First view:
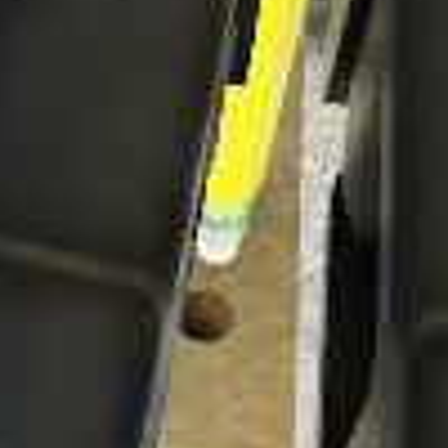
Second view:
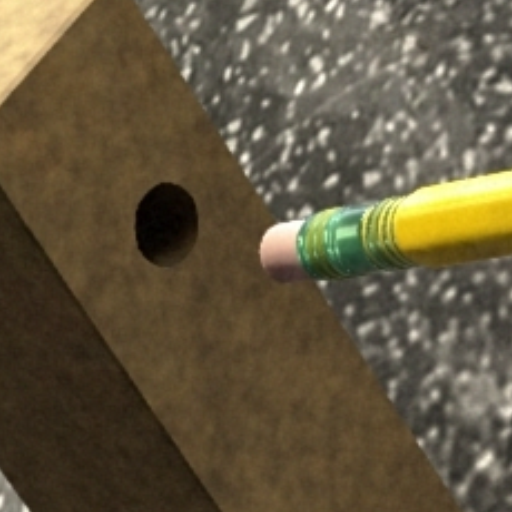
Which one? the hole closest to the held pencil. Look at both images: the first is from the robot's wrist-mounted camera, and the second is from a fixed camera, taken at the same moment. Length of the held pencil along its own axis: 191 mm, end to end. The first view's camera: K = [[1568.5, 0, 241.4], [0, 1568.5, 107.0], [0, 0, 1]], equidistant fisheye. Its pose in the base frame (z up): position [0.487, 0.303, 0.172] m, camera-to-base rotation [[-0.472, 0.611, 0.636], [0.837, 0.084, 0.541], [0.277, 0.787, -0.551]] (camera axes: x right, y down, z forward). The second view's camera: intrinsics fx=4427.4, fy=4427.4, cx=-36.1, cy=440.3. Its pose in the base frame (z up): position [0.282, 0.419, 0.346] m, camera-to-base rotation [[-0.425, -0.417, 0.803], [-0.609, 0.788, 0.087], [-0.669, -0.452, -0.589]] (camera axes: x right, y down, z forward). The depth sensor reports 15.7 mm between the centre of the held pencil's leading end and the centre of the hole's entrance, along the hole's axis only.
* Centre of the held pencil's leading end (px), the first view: (216, 245)
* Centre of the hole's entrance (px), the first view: (204, 316)
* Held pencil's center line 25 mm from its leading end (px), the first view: (230, 177)
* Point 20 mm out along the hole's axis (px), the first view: (218, 247)
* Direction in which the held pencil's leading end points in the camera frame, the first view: [-0.09, 0.43, 0.90]
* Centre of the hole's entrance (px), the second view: (166, 225)
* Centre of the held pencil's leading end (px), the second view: (280, 254)
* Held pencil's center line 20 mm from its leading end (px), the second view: (398, 233)
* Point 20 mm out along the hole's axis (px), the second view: (295, 234)
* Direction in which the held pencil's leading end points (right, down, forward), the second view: [-0.53, 0.07, 0.85]
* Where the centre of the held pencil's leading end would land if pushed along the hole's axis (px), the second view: (180, 246)
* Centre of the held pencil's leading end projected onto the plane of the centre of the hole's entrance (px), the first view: (206, 298)

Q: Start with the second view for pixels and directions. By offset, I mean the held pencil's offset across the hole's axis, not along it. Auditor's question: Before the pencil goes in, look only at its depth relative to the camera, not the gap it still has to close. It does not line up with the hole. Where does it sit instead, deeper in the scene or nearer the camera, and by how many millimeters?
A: Deeper in the scene, 2 mm

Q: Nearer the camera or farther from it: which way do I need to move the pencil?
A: Nearer the camera.

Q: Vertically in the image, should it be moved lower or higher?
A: Higher

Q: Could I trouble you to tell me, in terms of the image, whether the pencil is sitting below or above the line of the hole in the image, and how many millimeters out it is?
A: Below, 2 mm

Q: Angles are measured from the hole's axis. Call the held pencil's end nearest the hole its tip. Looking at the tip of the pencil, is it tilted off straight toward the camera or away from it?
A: Away

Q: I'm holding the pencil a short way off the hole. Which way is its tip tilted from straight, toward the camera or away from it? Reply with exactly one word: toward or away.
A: away
